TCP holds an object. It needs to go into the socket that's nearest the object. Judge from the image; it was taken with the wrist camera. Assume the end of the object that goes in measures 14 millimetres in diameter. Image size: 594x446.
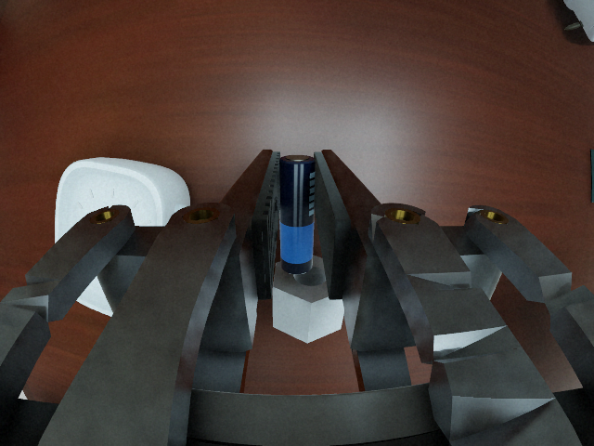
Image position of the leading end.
(296, 268)
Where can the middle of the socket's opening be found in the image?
(310, 275)
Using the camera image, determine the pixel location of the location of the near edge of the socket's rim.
(309, 286)
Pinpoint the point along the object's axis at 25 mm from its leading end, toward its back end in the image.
(296, 218)
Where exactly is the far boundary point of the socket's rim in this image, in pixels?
(310, 266)
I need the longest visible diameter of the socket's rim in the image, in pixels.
33
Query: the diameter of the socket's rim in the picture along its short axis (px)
20
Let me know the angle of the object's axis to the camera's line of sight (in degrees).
55
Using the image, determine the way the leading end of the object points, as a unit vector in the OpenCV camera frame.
[-0.01, 0.90, 0.43]
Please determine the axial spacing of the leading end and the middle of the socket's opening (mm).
3
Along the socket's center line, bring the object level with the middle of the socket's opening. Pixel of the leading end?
(296, 274)
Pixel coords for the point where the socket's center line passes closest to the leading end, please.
(310, 269)
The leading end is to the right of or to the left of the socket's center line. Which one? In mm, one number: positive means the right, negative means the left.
-6
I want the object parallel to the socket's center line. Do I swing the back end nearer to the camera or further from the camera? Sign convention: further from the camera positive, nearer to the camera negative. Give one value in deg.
-1
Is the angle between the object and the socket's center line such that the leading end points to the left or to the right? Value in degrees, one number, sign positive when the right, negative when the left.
2
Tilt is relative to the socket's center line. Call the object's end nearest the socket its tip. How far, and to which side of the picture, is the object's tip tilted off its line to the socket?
2° to the right
